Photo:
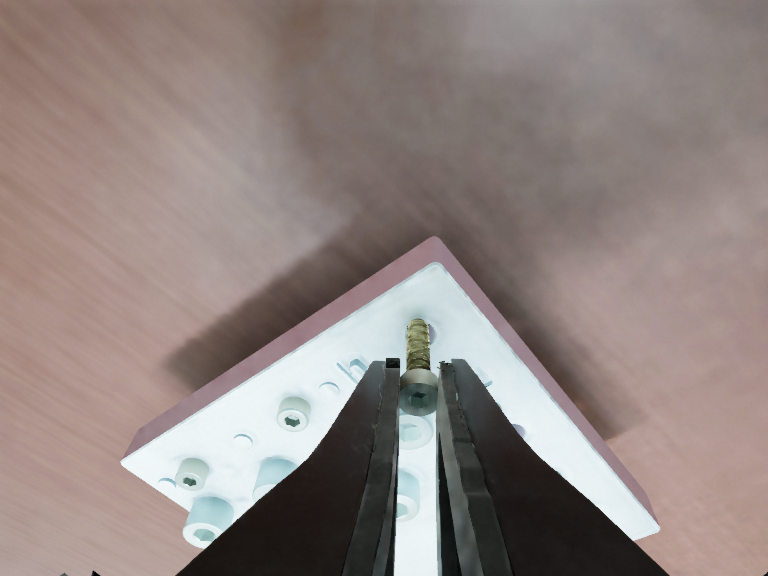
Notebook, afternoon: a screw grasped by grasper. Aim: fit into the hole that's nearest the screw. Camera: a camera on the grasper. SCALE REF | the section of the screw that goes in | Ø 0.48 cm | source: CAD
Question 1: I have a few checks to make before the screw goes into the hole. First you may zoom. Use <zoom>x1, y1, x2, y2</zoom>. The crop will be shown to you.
<zoom>300, 250, 480, 430</zoom>
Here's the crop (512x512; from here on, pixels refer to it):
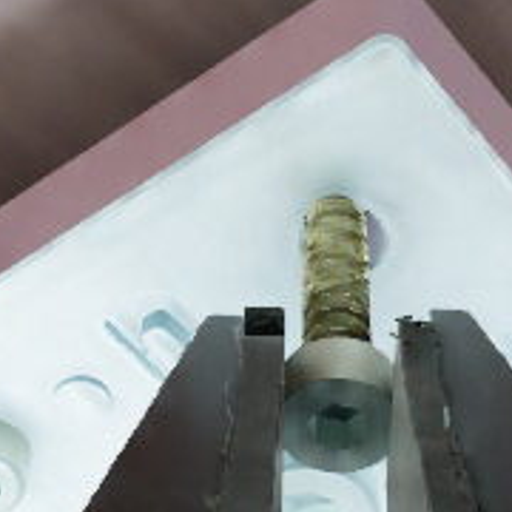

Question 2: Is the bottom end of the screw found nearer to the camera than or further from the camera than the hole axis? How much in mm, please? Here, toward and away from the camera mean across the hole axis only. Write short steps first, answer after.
Leading end at (334, 213), hole at (343, 241)
Gap along the axis ≈ 0.8 mm
Pushed straight in, it lands at (334, 207)
Its miss has a component of 34.2 px nearer to the camera
Scale that way ≈ 10.1 px/mm
Offset = 34.2 / 10.1 = 3.4 mm
So: Nearer, 3.4 mm

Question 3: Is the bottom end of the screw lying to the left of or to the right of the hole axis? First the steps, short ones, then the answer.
Leading end at (334, 213), hole at (343, 241)
Gap along the axis ≈ 0.8 mm
Pushed straight in, it lands at (334, 207)
Its miss has a component of 9.5 px to the left
Scale that way ≈ 12.67 px/mm
Offset = 9.5 / 12.67 = 0.7 mm
So: Left

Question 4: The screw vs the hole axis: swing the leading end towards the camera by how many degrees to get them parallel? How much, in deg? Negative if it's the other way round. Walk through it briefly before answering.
Leading end at (334, 213)
20 mm back along its center line: (337, 381)
If it were straight, that would be at (334, 391)
The difference has a component of 9.4 px nearer to the camera
At about 11.03 px/mm, that's 9.4 / 11.03 = 0.9 mm
Its tail end leans asin(0.9 / 20) = 3° that way, so its leading end points further from the camera
So: 3
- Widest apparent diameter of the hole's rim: 82 px
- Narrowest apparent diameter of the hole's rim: 65 px
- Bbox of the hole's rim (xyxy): [302, 208, 384, 273]
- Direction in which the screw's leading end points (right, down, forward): [0.04, -0.51, 0.86]
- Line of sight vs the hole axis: 38 degrees
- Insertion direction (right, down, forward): [0.05, -0.54, 0.84]
